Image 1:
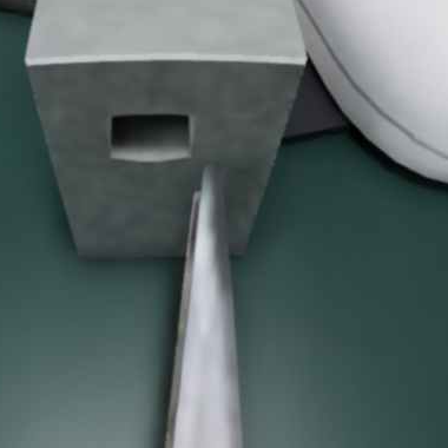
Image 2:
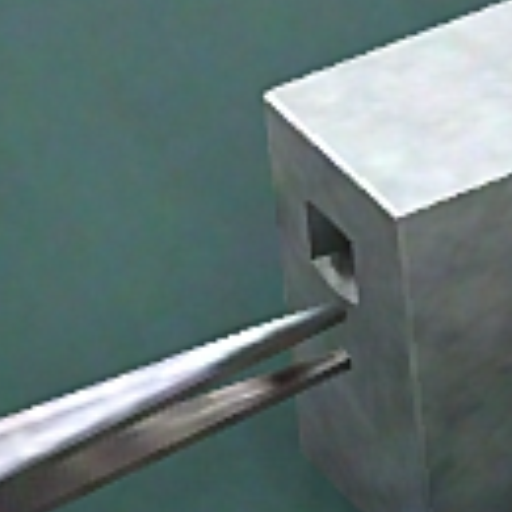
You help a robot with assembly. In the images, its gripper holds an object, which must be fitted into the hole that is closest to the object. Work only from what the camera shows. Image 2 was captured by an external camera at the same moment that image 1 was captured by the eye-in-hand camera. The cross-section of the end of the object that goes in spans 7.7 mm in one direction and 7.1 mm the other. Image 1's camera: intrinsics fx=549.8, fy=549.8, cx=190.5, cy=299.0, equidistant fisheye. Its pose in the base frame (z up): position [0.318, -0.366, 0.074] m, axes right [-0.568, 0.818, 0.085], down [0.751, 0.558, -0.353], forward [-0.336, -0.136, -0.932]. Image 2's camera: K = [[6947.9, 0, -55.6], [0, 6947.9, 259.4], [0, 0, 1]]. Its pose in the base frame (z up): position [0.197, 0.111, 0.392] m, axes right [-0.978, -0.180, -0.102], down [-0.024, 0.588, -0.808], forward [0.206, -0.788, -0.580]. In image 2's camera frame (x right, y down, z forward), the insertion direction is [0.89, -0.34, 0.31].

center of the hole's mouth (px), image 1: (150, 139)
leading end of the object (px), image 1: (206, 181)
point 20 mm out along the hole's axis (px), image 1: (153, 329)
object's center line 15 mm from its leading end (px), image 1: (204, 318)
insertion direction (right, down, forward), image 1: [-0.04, -0.94, 0.35]
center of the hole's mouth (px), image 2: (331, 254)
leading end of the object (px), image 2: (345, 333)
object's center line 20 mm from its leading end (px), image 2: (143, 418)
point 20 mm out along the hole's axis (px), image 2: (135, 330)
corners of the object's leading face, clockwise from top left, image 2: (336, 299), (345, 310), (353, 368), (344, 356)
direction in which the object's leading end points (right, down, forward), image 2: [0.90, -0.37, 0.22]
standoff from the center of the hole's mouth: 2.4 mm
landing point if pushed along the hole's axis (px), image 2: (368, 324)
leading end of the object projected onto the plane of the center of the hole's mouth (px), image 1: (205, 163)
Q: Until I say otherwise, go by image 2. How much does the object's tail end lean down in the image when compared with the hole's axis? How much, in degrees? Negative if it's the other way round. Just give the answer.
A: 1
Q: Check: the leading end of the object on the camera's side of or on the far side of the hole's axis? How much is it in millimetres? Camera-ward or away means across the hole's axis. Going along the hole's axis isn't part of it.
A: 2.0 mm to the camera's side
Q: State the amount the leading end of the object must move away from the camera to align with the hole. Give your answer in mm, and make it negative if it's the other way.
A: 2.0
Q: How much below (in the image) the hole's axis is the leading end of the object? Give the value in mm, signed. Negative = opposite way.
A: 7.1
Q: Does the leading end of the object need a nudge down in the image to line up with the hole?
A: no
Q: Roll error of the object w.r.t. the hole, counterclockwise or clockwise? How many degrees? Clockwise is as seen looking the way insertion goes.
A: 6° clockwise
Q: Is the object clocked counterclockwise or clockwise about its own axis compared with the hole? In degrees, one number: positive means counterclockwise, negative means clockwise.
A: -6
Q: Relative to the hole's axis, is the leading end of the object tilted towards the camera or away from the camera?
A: towards
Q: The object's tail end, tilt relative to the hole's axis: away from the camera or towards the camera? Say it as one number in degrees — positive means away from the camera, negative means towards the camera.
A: 6
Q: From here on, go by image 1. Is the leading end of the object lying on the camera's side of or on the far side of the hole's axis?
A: far side
